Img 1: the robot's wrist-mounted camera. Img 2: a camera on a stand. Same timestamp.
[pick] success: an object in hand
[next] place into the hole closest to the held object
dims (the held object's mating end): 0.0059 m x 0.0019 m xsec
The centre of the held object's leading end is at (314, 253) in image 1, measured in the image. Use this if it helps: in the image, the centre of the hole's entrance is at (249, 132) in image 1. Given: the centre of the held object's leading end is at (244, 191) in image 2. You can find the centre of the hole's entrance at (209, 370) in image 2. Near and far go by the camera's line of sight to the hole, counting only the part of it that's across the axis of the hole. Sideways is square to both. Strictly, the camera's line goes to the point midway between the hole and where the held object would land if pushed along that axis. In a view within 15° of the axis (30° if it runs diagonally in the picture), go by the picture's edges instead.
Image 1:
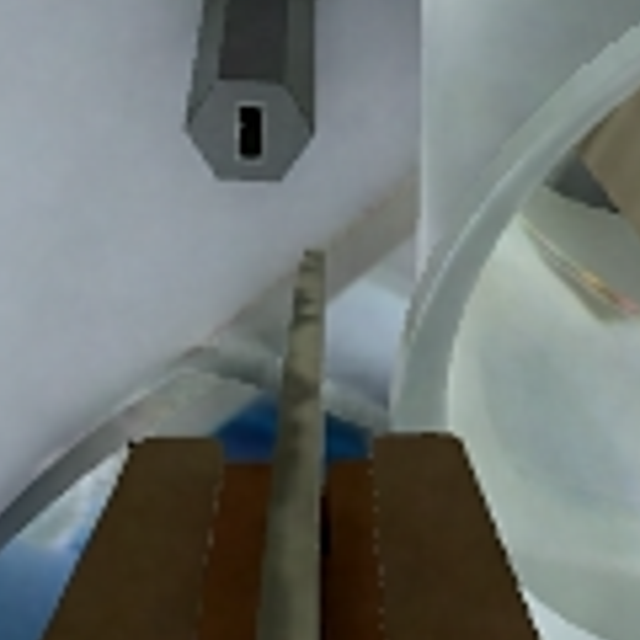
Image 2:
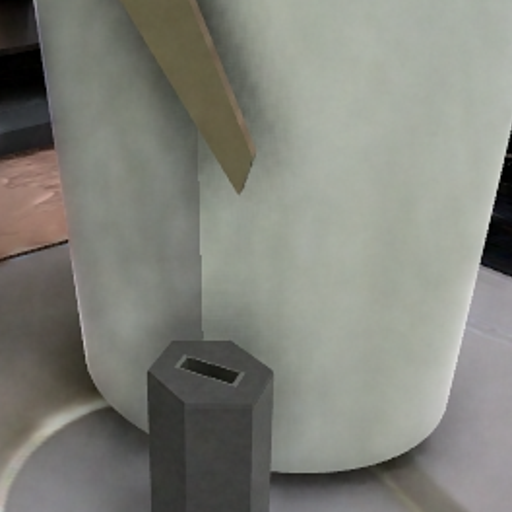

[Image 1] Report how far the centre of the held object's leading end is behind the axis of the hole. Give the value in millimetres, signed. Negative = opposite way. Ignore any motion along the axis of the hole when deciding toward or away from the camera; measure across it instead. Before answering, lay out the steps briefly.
Image 1: leading end at (314, 253), hole at (249, 132)
Image 2: leading end at (244, 191), hole at (209, 370)
Let g be the gap along the axis, d the offset away from image 1's camera, and s the offset to the right in image 1
s ≈ 7.6 mm
In image 1 it looks 11.6 mm out along the axis: 0.49 g + 0.87 d - 0.04 s = 11.6
In image 2 it looks 21.3 mm out along the axis: 0.81 g - 0.21 d + 0.54 s = 21.3
Solving: g = 21.6 mm, d = 1.5 mm
So: 1.5

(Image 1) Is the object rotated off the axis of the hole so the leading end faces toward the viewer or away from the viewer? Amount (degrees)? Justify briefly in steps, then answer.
If it were straight, the object would be seen about 35° from end-on
It's seen about 12° from end-on
Its tail end leans 35 - 12 = 23° toward the viewer, so its leading end points away from the viewer
So: away, 23°

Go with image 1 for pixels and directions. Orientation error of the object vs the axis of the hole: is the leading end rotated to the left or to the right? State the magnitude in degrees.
right, 2°
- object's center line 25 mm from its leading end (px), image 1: (311, 313)
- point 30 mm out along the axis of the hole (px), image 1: (237, 286)
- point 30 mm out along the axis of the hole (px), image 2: (209, 144)
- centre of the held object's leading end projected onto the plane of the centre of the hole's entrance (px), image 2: (242, 343)
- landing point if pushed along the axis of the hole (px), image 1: (315, 147)

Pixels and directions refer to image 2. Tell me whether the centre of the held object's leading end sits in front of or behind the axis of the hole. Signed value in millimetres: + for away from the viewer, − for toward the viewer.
6.6

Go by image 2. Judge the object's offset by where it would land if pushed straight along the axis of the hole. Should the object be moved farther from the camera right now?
No
